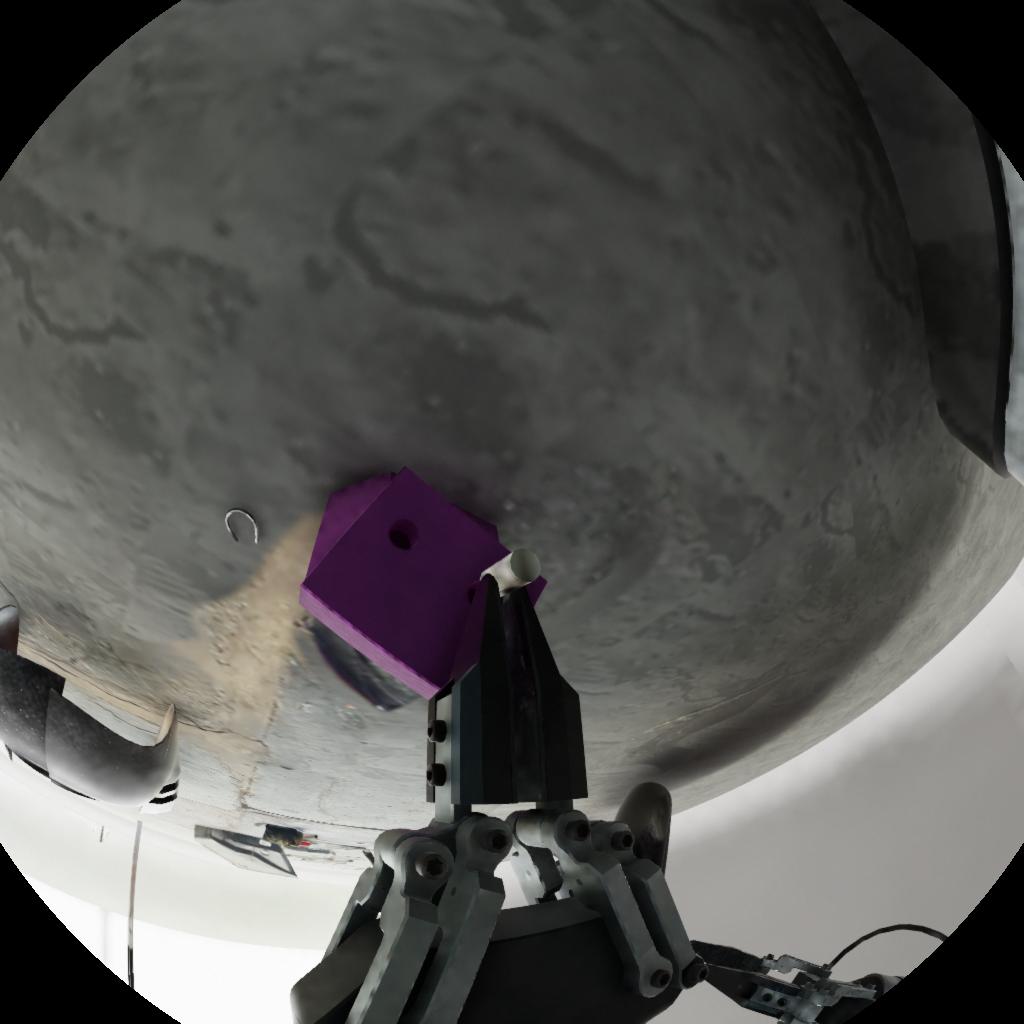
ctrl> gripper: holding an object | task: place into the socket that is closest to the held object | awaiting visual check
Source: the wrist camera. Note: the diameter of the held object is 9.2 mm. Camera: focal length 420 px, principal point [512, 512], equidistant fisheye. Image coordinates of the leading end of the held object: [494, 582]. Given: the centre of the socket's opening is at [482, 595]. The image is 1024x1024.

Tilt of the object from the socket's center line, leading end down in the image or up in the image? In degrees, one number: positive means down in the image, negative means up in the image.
1

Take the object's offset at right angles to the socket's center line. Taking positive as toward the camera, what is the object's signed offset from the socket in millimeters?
+3.2 mm

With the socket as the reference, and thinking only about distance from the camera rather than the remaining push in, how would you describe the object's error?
Closer to the camera than the target

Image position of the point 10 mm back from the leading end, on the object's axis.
[511, 573]

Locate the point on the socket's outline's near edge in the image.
[469, 602]

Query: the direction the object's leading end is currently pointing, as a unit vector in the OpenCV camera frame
[-0.49, 0.39, 0.78]

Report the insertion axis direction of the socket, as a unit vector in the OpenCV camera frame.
[-0.47, 0.38, 0.80]

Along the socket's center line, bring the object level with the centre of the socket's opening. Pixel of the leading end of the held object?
[471, 594]

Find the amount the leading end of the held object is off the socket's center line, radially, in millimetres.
3.7
